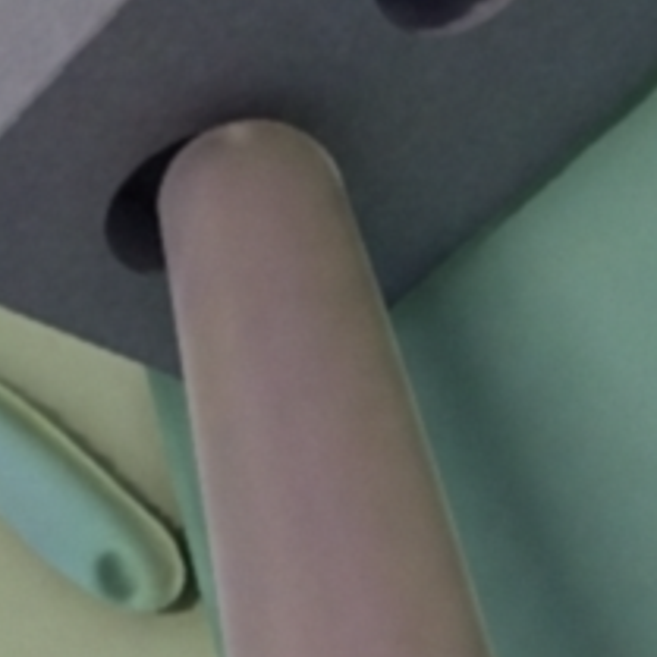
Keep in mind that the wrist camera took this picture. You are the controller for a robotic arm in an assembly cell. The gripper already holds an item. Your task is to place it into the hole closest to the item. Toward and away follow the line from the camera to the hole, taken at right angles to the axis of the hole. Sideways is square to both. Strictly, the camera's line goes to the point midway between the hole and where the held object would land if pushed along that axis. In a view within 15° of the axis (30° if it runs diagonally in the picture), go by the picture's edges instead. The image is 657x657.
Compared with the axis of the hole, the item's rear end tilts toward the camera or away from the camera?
toward

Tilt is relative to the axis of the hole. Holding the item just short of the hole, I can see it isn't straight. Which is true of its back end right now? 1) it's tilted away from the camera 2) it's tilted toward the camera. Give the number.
2

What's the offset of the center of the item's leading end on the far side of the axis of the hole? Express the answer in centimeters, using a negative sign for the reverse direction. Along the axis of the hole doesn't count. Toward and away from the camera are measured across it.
-0.25

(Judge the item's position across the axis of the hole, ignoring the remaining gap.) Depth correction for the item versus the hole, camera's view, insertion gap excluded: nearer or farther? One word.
farther

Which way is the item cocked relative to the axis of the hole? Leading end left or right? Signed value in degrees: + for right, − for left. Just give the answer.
+10.4

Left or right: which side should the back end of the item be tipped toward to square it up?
Right

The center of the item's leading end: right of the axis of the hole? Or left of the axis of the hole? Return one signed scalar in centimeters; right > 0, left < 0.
+0.88

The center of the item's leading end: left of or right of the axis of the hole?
right

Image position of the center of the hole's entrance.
(199, 208)

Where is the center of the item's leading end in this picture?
(248, 189)

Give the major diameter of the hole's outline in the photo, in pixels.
196 px

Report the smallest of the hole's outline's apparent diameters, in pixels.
132 px

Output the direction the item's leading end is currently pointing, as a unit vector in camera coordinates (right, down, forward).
[-0.07, -0.64, 0.77]

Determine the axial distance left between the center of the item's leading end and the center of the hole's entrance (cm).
0.40 cm

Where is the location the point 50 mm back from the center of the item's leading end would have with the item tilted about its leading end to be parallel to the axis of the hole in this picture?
(380, 418)
